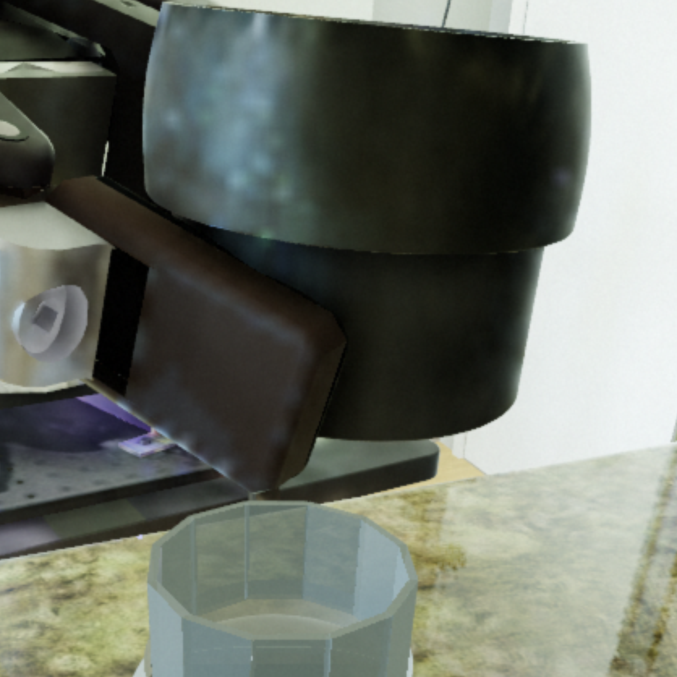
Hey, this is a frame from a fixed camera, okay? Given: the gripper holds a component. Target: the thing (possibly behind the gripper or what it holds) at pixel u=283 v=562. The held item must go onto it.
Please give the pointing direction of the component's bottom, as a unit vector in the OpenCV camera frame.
[-0.08, 0.86, 0.50]
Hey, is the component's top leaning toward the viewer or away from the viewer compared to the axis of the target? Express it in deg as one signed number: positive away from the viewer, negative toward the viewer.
0.3
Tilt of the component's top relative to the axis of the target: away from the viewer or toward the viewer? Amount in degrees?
Away, 0.3 degrees
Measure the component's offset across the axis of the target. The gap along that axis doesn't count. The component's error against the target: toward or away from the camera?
Away
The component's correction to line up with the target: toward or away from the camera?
Toward
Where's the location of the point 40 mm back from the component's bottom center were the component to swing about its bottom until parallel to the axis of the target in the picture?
x=369, y=43
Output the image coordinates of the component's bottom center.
x=346, y=374
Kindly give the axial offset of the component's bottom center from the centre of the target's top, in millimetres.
29.9 mm
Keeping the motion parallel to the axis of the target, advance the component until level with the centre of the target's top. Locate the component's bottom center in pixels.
x=334, y=559
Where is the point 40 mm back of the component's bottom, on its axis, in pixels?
x=373, y=44
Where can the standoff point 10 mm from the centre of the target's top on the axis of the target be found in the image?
x=285, y=504
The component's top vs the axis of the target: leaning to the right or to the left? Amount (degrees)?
Right, 0.7 degrees
